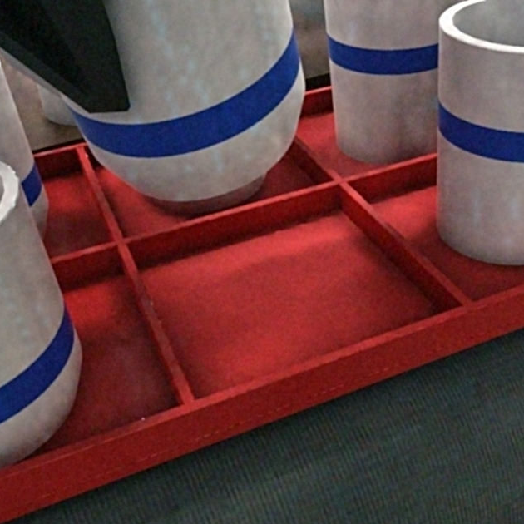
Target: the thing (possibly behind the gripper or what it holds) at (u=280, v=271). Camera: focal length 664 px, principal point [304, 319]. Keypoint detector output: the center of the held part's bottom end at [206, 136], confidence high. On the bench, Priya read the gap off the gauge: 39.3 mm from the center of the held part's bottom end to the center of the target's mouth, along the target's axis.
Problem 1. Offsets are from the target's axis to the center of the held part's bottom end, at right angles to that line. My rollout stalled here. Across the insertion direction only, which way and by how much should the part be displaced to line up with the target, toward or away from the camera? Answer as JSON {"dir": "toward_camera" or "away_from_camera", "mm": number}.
{"dir": "toward_camera", "mm": 9.5}
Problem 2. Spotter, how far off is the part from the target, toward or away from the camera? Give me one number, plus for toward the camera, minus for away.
-9.5 mm
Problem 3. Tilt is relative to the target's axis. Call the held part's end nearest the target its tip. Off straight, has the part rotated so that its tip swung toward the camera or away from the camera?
Away from the camera
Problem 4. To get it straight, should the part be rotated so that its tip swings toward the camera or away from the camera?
Toward the camera
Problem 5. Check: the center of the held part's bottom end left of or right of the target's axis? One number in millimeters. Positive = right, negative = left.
-15.5
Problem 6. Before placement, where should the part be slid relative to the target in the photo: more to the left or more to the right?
It should be slid more to the right.
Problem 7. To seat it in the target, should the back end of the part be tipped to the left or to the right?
right
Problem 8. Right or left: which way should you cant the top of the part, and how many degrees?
Right, 8.8 degrees
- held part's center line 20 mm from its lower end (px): [182, 69]
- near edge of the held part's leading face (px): [215, 198]
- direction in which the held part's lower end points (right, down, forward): [0.18, 0.59, 0.79]
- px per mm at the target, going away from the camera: 2.0
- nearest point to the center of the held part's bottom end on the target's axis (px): [268, 146]
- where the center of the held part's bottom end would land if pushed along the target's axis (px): [226, 259]
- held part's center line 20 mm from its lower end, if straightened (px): [194, 59]
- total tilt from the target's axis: 14.5°
